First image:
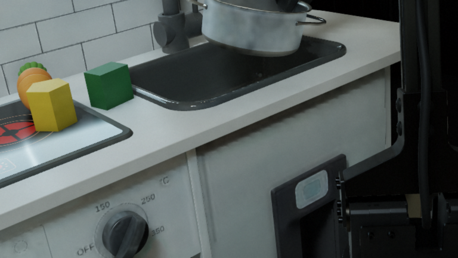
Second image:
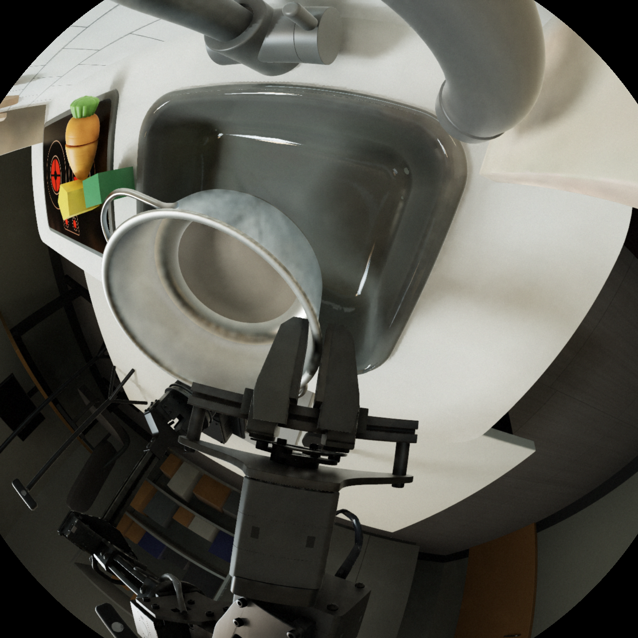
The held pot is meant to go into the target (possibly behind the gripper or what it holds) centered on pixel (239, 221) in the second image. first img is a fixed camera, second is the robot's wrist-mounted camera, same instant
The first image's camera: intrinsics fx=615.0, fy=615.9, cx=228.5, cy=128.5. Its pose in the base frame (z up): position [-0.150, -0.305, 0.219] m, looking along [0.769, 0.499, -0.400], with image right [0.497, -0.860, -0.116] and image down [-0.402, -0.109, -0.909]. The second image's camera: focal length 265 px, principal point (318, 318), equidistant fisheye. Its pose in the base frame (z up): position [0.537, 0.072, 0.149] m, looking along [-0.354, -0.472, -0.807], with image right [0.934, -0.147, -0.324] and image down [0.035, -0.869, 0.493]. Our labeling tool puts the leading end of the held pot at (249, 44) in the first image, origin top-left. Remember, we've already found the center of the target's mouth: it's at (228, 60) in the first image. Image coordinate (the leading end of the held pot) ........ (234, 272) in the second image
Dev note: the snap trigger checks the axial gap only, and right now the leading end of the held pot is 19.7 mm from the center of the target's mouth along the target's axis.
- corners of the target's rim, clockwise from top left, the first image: (108, 74), (256, 27), (349, 46), (189, 107)
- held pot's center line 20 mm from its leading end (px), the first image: (252, 27)
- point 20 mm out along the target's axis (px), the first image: (226, 43)
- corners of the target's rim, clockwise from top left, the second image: (145, 103), (464, 136), (364, 379), (144, 281)
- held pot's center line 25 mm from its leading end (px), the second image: (217, 297)
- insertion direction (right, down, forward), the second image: [0.32, -0.49, 0.81]
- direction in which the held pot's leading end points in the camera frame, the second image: [0.14, -0.67, 0.73]
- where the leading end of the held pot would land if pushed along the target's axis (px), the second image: (251, 262)
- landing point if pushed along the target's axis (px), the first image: (251, 61)
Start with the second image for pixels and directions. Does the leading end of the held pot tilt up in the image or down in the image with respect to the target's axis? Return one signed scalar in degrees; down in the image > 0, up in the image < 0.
-14
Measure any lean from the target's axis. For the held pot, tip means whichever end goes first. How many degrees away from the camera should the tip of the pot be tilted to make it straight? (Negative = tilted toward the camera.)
-6°
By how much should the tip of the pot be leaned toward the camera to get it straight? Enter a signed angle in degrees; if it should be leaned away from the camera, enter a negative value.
6°
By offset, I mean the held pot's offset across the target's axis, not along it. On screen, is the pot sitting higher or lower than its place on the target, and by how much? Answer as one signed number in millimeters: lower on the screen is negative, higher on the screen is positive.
-28.4 mm
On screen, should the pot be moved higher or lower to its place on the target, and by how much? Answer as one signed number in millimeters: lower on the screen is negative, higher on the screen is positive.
+28.4 mm
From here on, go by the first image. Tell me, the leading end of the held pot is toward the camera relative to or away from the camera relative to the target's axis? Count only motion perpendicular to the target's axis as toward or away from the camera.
toward
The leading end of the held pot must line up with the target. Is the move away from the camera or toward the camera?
away
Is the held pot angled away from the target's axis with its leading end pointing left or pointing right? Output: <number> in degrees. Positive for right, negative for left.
-15
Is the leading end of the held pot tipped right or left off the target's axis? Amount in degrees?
left, 15°
